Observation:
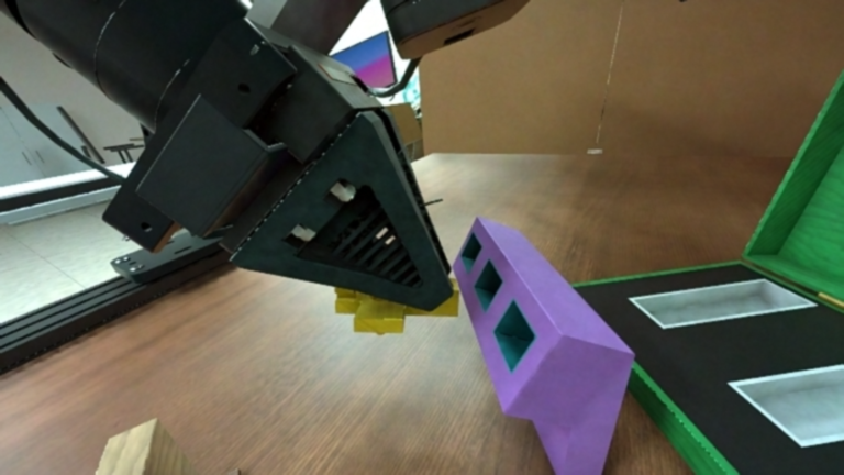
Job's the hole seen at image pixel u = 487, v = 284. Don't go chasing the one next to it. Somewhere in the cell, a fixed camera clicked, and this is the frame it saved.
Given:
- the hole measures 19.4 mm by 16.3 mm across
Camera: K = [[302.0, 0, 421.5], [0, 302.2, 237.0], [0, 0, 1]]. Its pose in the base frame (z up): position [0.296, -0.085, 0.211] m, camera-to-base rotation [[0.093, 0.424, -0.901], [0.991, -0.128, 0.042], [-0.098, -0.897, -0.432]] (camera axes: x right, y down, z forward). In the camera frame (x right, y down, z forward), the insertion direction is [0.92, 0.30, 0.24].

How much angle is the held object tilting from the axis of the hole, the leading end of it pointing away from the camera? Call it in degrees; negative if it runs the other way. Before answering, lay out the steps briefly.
If it were straight, the held object would be seen about 67° from end-on
It's seen about 83° from end-on
Its tail end leans 83 - 67 = 16° farther from the camera, so its leading end points closer to the camera
So: -16
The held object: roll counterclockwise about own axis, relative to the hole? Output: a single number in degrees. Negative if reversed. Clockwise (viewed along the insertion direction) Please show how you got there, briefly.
Across its leading end, its midline runs from (456, 309) to (457, 283)
Matched to the hole, that would run from (456, 307) to (457, 285)
So it's rolled about 12° counterclockwise
So: 12
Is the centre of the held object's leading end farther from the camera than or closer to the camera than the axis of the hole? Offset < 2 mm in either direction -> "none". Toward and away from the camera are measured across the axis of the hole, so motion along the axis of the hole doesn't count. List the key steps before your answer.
Leading end at (456, 296), hole at (487, 284)
Gap along the axis ≈ 8.3 mm
Pushed straight in, it lands at (472, 301)
Its miss has a component of 10.2 px farther from the camera
Scale that way ≈ 0.99 px/mm
Offset = 10.2 / 0.99 = 10.3 mm
So: Farther
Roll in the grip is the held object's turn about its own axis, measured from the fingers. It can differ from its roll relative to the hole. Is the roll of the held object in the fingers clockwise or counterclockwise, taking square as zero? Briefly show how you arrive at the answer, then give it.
Across its leading end, its midline runs from (456, 309) to (457, 283)
Square in the fingers, that would run from (456, 307) to (457, 285)
So it's rolled about 12° counterclockwise
So: Counterclockwise
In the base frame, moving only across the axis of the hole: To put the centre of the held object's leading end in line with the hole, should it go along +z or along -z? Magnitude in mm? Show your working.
Move down in the image ≈ -9.3 mm, along [0.49, -0.40, -0.77]
Move farther from the camera ≈ -10.3 mm, along [-0.87, -0.22, -0.43]
z: -9.3 × -0.77 + -10.3 × -0.43 = 11.6 mm
So: +z, 11.6 mm
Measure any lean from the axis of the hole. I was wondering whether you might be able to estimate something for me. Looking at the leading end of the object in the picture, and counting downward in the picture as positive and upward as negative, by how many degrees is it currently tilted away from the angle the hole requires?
-15°
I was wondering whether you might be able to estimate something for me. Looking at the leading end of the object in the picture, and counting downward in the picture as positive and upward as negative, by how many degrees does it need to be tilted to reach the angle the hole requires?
+15°
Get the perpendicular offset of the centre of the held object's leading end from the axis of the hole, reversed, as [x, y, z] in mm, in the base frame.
[4.4, 6.1, 11.7]
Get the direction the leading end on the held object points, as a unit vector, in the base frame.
[0.11, 0.99, -0.12]
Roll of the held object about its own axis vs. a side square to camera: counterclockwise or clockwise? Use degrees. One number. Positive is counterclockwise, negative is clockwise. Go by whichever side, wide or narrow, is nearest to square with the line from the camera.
-23
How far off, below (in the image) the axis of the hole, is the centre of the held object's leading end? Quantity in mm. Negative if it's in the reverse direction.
9.3
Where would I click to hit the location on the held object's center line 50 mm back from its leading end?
(352, 294)
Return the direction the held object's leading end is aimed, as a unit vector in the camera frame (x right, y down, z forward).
[1.00, 0.02, 0.00]
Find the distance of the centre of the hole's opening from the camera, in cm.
14.2 cm
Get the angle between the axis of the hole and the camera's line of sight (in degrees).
62°
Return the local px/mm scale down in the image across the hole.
2.2
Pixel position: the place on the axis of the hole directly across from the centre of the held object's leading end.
(471, 279)
